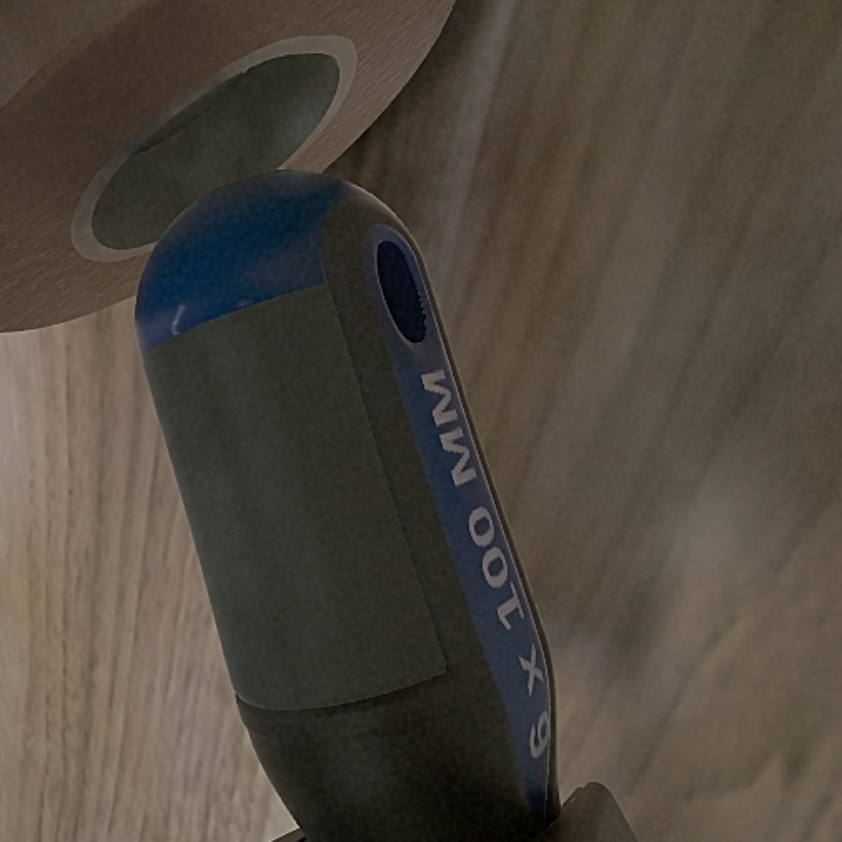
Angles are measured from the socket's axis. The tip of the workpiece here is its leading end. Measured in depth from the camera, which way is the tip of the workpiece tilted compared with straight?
Away from the camera
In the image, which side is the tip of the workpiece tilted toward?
Right
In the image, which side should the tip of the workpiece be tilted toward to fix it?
Left
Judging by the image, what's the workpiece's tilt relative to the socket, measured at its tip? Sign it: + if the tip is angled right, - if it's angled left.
18°
